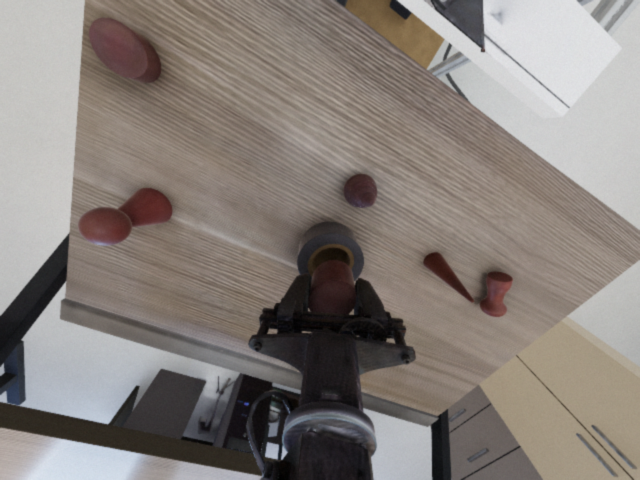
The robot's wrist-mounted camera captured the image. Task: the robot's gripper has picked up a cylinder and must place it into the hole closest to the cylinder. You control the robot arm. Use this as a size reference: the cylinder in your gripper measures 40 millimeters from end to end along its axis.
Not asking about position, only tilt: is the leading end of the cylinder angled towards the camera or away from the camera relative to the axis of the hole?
away

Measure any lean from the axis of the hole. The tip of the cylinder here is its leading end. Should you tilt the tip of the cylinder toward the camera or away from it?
toward

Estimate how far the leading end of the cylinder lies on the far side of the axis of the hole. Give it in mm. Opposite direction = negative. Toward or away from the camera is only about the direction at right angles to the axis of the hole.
4.6

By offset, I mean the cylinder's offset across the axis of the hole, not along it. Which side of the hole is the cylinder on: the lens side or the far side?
the far side
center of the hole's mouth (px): (330,264)
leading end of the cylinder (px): (332,277)
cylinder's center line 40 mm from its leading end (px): (332,301)
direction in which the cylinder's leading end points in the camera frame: [0.05, -0.31, 0.95]
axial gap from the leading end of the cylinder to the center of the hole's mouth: 18.2 mm
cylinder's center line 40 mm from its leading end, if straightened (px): (336,306)
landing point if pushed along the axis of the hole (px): (330,267)
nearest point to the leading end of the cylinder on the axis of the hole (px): (332,273)
